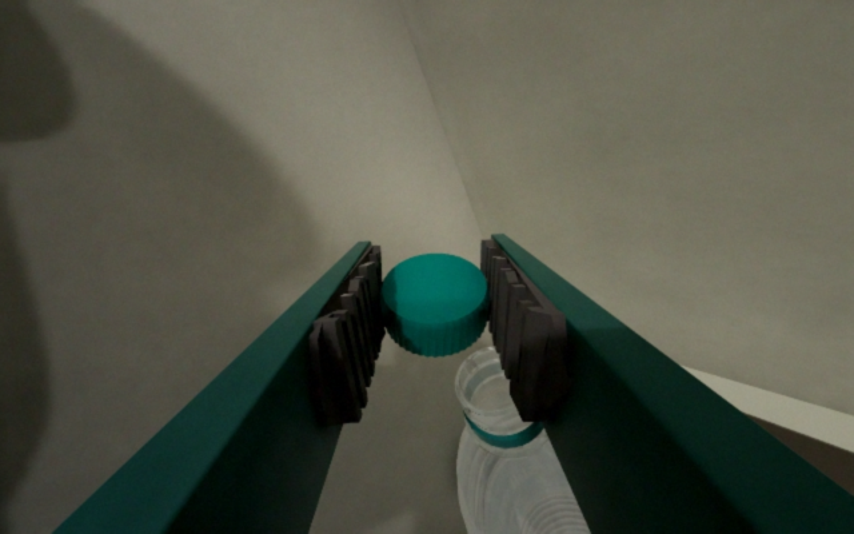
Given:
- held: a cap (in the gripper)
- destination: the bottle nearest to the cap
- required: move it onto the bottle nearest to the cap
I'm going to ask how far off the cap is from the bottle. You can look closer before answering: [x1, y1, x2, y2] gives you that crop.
[280, 230, 510, 460]
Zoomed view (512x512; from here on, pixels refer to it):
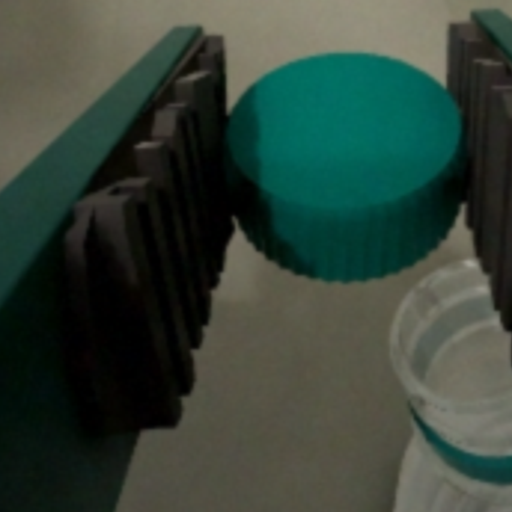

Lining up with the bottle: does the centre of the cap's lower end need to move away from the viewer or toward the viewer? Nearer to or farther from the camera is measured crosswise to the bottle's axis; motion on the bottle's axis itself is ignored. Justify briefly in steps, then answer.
Bottom at (346,181), bottle at (472,321)
Gap along the axis ≈ 30.4 mm
Pushed straight on, it lands at (419,327)
Its miss has a component of 17.1 px away from the viewer
Scale that way ≈ 5.18 px/mm
Offset = 17.1 / 5.18 = 3.3 mm
So: toward

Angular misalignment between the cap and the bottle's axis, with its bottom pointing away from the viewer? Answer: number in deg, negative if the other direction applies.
18

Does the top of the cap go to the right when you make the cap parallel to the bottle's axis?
no
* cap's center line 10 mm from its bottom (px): (343,129)
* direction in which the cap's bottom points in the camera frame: [0.06, 0.79, 0.61]
